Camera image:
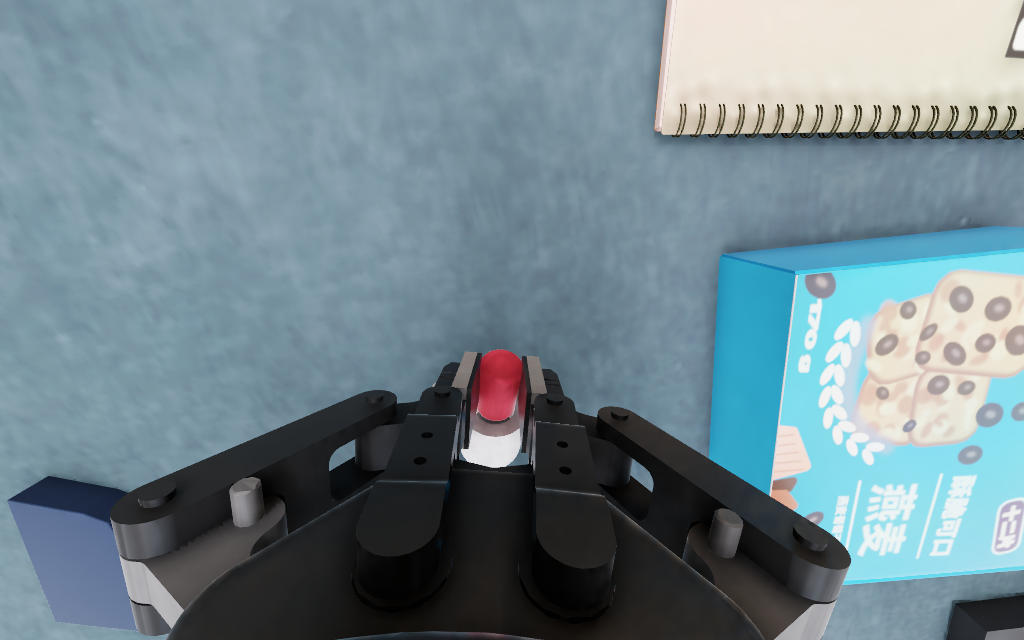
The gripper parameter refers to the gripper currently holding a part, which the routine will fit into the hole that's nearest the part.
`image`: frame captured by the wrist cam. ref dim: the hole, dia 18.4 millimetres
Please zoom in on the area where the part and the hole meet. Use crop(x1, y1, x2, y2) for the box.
crop(430, 350, 540, 460)
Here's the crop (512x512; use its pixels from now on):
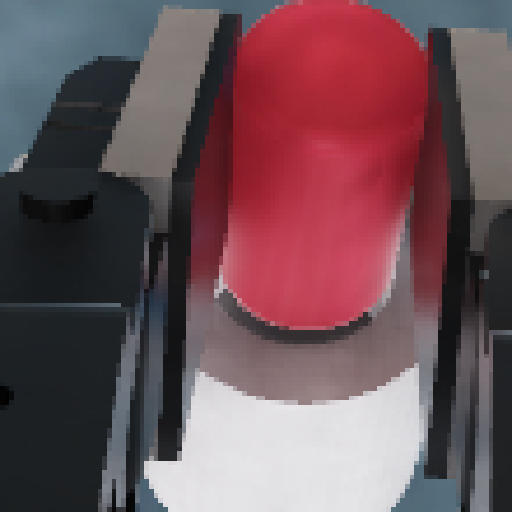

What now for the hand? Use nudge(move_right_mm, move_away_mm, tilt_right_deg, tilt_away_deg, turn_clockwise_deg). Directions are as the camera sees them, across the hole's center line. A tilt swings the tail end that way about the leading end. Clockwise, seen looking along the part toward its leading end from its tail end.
nudge(-0.3, 0.1, 0, 0, 0)

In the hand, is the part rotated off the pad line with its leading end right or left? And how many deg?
3° left

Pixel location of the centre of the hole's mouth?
x=300, y=262

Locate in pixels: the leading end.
x=304, y=257

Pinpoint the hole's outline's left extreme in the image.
x=206, y=249

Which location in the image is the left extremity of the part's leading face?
x=215, y=244

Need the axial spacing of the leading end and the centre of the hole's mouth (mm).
1.1

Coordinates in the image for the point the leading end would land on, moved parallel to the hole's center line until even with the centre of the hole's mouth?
x=303, y=264

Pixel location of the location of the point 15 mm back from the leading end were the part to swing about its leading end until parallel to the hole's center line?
x=317, y=163
